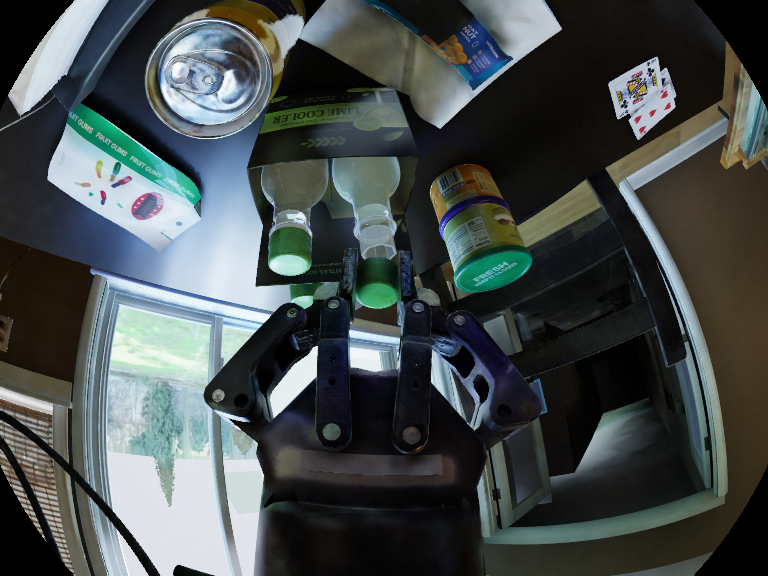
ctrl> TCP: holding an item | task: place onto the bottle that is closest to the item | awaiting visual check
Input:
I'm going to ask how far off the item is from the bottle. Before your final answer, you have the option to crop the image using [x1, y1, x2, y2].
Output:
[330, 220, 430, 320]
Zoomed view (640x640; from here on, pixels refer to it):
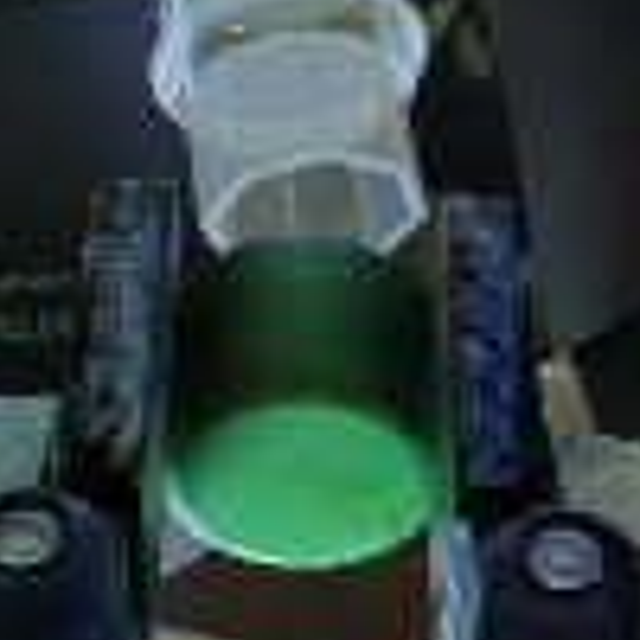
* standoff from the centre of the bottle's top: 8 mm
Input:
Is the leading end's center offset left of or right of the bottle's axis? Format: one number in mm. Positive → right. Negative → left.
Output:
-2
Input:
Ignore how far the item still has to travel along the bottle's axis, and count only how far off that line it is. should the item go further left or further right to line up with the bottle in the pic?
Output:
further right
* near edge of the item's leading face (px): (293, 234)
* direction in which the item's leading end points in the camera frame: [0.01, -0.75, 0.66]
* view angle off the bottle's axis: 57°
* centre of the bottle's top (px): (314, 217)
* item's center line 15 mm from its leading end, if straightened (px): (327, 485)
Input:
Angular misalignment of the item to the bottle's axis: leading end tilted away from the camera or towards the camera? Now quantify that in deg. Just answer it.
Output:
away, 15°
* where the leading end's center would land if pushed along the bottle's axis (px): (294, 266)
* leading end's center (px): (305, 337)
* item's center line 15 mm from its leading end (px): (300, 463)
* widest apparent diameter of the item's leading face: 282 px
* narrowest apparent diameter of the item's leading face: 196 px
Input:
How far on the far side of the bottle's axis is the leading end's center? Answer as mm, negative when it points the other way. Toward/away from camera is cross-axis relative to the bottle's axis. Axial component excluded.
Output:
8
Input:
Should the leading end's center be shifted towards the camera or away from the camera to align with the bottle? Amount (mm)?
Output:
towards, 8 mm
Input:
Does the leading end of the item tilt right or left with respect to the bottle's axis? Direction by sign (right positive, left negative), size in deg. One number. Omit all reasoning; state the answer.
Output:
8
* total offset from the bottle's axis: 8 mm
